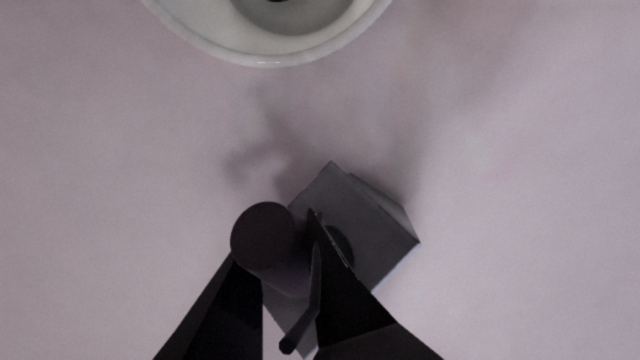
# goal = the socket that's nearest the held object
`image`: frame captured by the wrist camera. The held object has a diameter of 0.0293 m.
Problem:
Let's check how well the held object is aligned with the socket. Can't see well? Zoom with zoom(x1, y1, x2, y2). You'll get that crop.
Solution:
zoom(230, 200, 390, 360)
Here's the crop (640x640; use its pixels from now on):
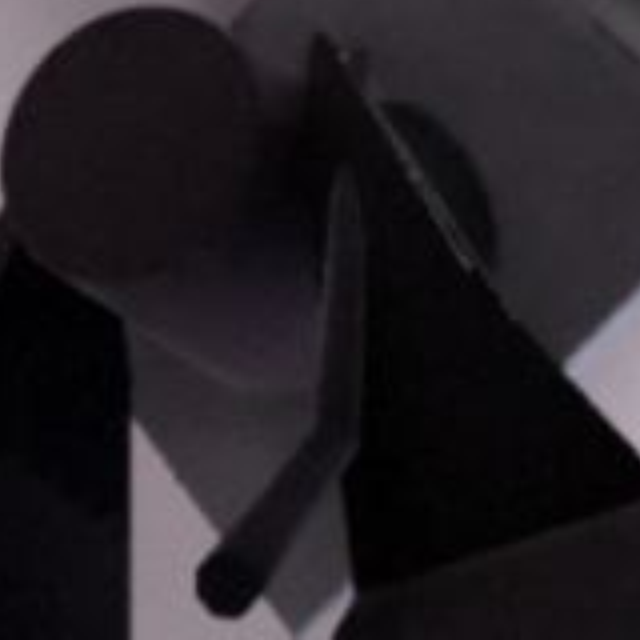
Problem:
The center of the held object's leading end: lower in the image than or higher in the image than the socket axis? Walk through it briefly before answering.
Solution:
Leading end at (284, 234), socket at (338, 247)
Gap along the axis ≈ 10.2 mm
Pushed straight in, it lands at (319, 233)
Its miss has a component of 14.9 px up in the image
Scale that way ≈ 9.81 px/mm
Offset = 14.9 / 9.81 = 1.5 mm
=> higher
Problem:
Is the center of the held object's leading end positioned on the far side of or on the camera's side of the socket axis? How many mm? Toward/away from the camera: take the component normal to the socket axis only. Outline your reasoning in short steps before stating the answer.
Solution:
Leading end at (284, 234), socket at (338, 247)
Gap along the axis ≈ 10.2 mm
Pushed straight in, it lands at (319, 233)
Its miss has a component of 18.4 px away from the camera
Scale that way ≈ 8.96 px/mm
Offset = 18.4 / 8.96 = 2.1 mm
=> far side, 2.1 mm
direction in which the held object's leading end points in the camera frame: [0.29, 0.42, 0.86]
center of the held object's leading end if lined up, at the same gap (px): (304, 249)
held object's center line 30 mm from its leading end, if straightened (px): (138, 237)
